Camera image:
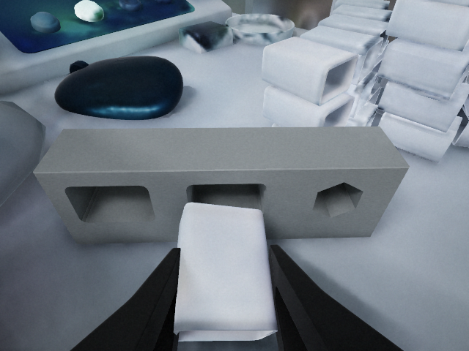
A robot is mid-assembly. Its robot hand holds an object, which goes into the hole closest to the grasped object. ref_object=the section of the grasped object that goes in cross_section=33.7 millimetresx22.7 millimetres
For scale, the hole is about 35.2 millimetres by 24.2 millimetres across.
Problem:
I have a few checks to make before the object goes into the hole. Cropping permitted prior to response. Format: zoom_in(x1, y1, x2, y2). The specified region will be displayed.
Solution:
zoom_in(110, 121, 340, 351)
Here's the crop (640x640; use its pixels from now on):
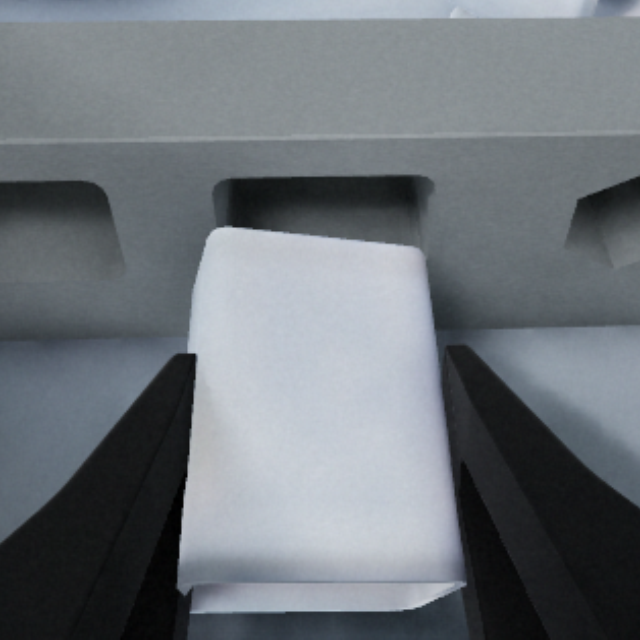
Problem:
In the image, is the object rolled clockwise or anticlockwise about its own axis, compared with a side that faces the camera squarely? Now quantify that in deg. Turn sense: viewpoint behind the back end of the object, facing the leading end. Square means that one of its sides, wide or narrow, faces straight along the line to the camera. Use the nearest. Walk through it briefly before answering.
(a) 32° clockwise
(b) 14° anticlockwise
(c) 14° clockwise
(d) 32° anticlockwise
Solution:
Across its leading end, its midline runs from (200, 259) to (406, 279)
Square to the camera, that would run from (200, 271) to (411, 267)
So it's rolled about 14° clockwise
Answer: c
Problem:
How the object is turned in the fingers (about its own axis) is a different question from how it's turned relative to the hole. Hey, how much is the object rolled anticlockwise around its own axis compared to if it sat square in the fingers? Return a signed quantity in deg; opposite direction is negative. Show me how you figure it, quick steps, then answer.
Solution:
Across its leading end, its midline runs from (200, 259) to (406, 279)
Square in the fingers, that would run from (200, 272) to (411, 266)
So it's rolled about 14° clockwise
Answer: -14
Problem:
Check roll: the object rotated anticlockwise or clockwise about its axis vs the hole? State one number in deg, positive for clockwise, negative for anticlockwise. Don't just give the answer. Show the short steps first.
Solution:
Across its leading end, its midline runs from (200, 259) to (406, 279)
Matched to the hole, that would run from (200, 272) to (411, 266)
So it's rolled about 14° clockwise
Answer: 14
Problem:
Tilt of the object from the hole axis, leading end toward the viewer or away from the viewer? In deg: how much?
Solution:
11° toward
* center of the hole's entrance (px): (324, 229)
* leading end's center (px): (306, 269)
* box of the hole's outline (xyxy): [209, 174, 438, 277]
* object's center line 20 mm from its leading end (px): (308, 393)
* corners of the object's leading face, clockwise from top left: (210, 221), (430, 245), (385, 309), (191, 292)
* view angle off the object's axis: 61°
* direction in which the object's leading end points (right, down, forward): [-0.04, -0.80, 0.60]
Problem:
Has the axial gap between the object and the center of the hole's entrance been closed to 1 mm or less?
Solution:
no
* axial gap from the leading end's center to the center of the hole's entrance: 8.1 mm
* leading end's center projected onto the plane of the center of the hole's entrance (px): (306, 231)
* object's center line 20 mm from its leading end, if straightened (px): (307, 381)
